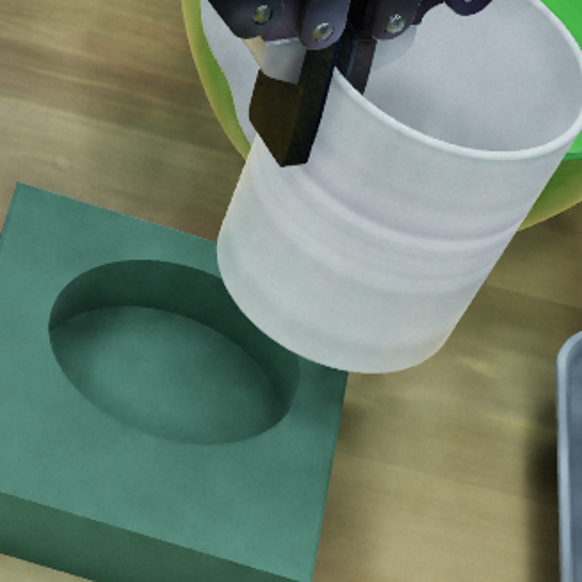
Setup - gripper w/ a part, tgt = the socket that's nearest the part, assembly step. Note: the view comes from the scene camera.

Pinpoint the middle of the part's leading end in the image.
(334, 282)

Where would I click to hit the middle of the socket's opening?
(175, 350)

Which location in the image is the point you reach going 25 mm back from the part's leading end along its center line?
(367, 214)

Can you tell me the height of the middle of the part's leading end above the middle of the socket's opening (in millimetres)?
35.9

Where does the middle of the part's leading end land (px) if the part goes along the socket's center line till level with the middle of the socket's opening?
(295, 380)

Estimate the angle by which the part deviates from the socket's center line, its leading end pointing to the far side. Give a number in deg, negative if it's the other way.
+1

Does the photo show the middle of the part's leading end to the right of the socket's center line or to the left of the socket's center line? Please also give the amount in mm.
32.0 mm right

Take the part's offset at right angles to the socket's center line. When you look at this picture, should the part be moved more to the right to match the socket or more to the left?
left

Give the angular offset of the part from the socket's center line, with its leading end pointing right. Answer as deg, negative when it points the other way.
-3

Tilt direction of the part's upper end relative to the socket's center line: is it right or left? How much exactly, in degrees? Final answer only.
3° right
